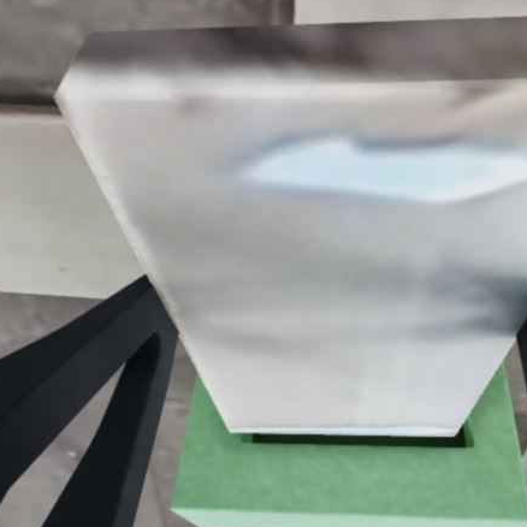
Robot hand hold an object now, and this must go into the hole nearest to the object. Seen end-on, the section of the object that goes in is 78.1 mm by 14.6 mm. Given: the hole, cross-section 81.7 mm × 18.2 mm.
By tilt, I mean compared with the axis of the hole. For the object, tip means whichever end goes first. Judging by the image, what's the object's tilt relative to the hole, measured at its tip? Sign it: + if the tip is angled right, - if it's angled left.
-3°
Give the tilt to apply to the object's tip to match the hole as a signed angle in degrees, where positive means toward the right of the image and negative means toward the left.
+3°
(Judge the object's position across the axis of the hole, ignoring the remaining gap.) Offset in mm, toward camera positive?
-0.7 mm
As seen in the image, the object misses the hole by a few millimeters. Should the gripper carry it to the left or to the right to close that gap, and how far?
To the right, 5.0 mm
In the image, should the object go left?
No
